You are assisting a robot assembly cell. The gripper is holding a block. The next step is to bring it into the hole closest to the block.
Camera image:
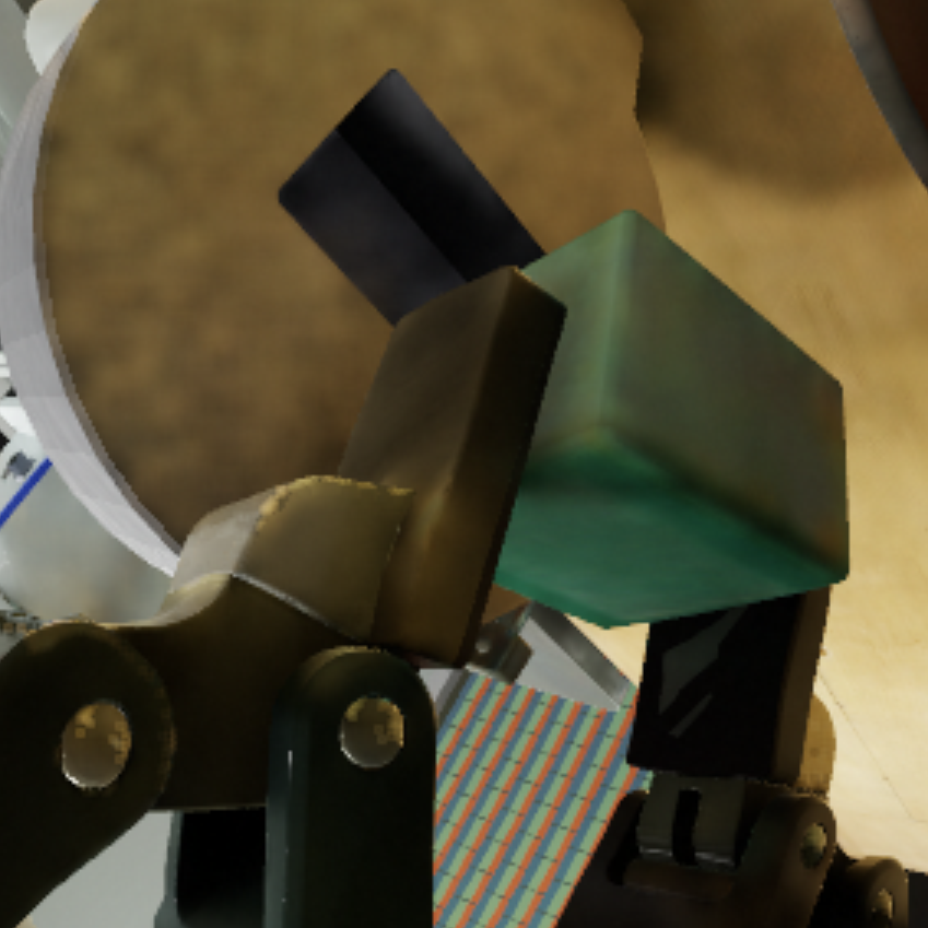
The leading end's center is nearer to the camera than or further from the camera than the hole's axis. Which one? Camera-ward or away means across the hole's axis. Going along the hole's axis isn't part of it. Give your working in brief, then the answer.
Leading end at (506, 490), hole at (433, 238)
Gap along the axis ≈ 17.8 mm
Pushed straight in, it lands at (420, 485)
Its miss has a component of 39.6 px nearer to the camera
Scale that way ≈ 5.55 px/mm
Offset = 39.6 / 5.55 = 7.1 mm
So: Nearer
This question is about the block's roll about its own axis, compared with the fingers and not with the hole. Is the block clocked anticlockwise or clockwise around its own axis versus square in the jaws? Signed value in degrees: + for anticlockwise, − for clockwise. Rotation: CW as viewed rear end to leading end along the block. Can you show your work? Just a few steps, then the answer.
Across its leading end, its midline runs from (490, 586) to (522, 403)
Square in the fingers, that would run from (487, 585) to (523, 404)
So it's rolled about 2° anticlockwise
So: 2
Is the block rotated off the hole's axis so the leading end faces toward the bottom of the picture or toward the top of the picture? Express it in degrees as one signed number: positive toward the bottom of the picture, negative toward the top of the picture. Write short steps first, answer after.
Leading end at (506, 490)
30 mm back along its center line: (698, 424)
If it were straight, that would be at (705, 497)
The difference has a component of 71.9 px toward the top of the picture
At about 9.51 px/mm, that's 71.9 / 9.51 = 7.6 mm
Its rear end leans asin(7.6 / 30) = 15° that way, so its leading end points toward the bottom of the picture
So: 15
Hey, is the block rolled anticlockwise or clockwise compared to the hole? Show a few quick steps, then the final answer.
Across its leading end, its midline runs from (490, 586) to (522, 403)
Matched to the hole, that would run from (473, 576) to (535, 413)
So it's rolled about 12° anticlockwise
So: Anticlockwise
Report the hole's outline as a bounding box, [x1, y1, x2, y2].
[273, 63, 559, 413]
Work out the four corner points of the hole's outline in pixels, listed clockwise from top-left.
(393, 63), (559, 270), (475, 413), (273, 196)
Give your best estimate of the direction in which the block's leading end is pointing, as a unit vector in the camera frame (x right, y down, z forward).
[-0.68, 0.39, 0.62]
